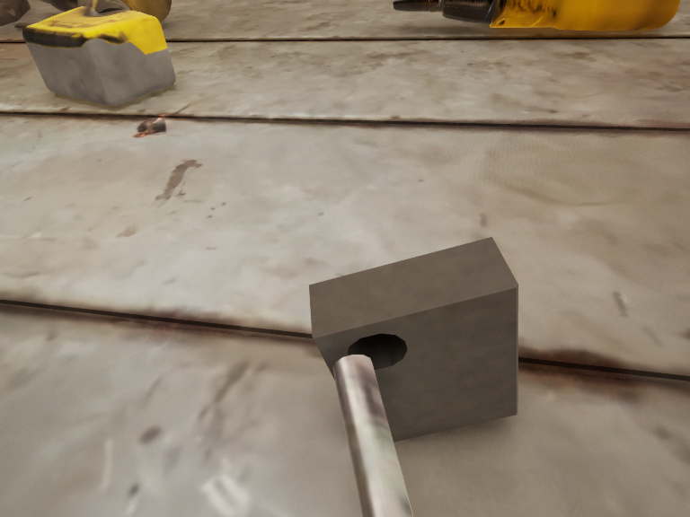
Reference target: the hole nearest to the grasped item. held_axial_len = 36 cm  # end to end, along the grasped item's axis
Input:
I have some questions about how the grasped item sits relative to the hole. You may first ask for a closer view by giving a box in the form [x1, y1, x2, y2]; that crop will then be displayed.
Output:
[220, 270, 450, 500]
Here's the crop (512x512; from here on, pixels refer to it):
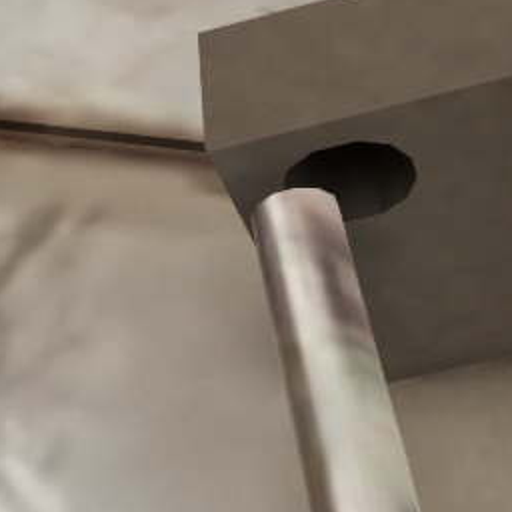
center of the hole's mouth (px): [348, 184]
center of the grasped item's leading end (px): [295, 210]
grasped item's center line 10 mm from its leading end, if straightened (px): [306, 296]
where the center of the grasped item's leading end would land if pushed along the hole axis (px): [289, 170]
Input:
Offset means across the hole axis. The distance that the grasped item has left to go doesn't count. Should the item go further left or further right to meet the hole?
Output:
right
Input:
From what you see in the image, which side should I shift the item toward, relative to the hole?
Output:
The right
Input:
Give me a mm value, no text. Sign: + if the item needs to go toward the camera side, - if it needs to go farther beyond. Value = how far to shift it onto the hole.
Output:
-4.2
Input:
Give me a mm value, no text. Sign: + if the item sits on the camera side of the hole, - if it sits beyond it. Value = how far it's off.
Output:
4.2
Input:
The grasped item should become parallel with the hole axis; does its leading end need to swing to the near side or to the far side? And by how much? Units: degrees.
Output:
4 deg to the far side
